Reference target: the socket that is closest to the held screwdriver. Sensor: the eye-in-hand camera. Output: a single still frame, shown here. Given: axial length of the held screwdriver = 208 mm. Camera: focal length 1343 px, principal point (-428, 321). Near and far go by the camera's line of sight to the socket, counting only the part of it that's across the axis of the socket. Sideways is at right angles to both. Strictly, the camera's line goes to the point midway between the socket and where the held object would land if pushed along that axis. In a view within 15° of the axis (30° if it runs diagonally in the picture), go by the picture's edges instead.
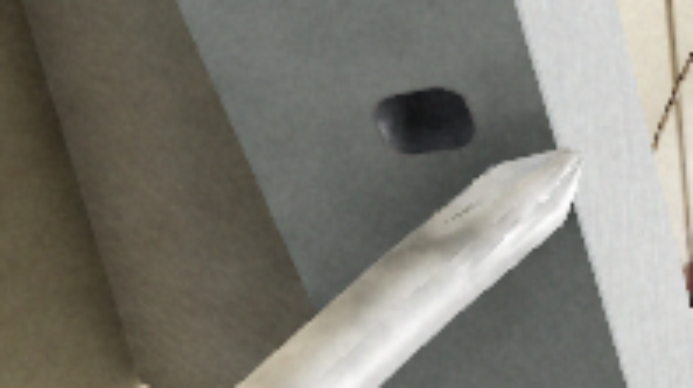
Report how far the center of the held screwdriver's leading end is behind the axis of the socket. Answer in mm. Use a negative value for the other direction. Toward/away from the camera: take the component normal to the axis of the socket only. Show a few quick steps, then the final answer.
Leading end at (573, 154), socket at (424, 122)
Gap along the axis ≈ 4.6 mm
Pushed straight in, it lands at (579, 108)
Its miss has a component of 21.4 px toward the viewer
Scale that way ≈ 10.62 px/mm
Offset = 21.4 / 10.62 = 2.0 mm
So: -2.0
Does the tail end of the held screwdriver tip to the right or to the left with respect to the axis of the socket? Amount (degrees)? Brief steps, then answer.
Leading end at (573, 154)
20 mm back along its center line: (380, 327)
If it were straight, that would be at (544, 379)
The difference has a component of 169.9 px to the left
At about 19.04 px/mm, that's 169.9 / 19.04 = 8.9 mm
Its tail end leans asin(8.9 / 20) = 26° that way, so its leading end points to the right
So: 26° left
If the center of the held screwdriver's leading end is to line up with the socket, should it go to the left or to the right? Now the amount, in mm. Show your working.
Leading end at (573, 154), socket at (424, 122)
Gap along the axis ≈ 4.6 mm
Pushed straight in, it lands at (579, 108)
Its miss has a component of 151.1 px to the right
Scale that way ≈ 16.71 px/mm
Offset = 151.1 / 16.71 = 9.0 mm
So: 9.0 mm left
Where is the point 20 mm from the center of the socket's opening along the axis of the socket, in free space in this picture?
(382, 323)
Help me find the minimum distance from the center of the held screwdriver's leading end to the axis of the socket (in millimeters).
9.3
